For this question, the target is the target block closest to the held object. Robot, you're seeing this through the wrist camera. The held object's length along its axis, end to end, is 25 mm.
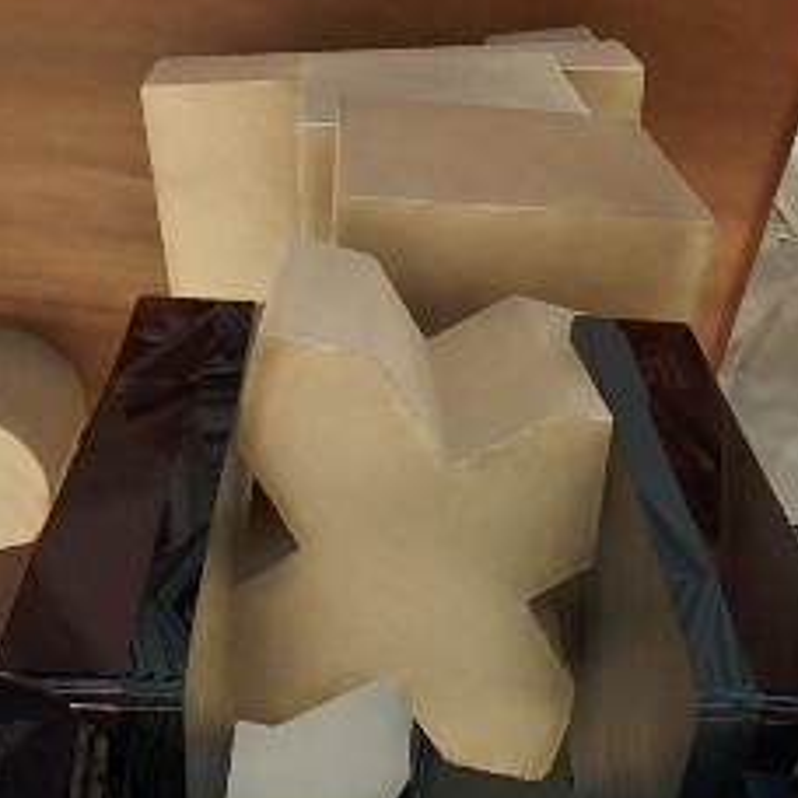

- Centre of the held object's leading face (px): (400, 422)
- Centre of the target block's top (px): (508, 379)
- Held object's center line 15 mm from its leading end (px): (408, 504)
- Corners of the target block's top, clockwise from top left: (335, 193), (724, 220), (652, 534), (318, 521)
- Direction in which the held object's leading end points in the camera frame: [-0.06, -0.38, 0.92]
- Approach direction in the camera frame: [-0.07, -0.52, 0.85]
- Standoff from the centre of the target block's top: 5 mm
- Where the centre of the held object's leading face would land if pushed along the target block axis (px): (397, 389)
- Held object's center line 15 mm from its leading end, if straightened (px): (410, 535)
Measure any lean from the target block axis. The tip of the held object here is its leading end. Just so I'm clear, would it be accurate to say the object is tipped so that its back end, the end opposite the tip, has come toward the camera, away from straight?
Yes
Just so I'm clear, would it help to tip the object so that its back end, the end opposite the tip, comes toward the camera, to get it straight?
No
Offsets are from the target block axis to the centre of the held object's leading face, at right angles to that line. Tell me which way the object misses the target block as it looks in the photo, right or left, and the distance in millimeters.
Left, 9 millimeters
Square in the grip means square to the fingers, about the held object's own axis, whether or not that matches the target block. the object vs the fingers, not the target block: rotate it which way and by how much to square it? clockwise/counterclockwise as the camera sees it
counterclockwise, 11.9°
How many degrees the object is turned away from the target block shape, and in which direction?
11.3° clockwise
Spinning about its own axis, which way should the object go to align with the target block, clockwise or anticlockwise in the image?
It should go anticlockwise.
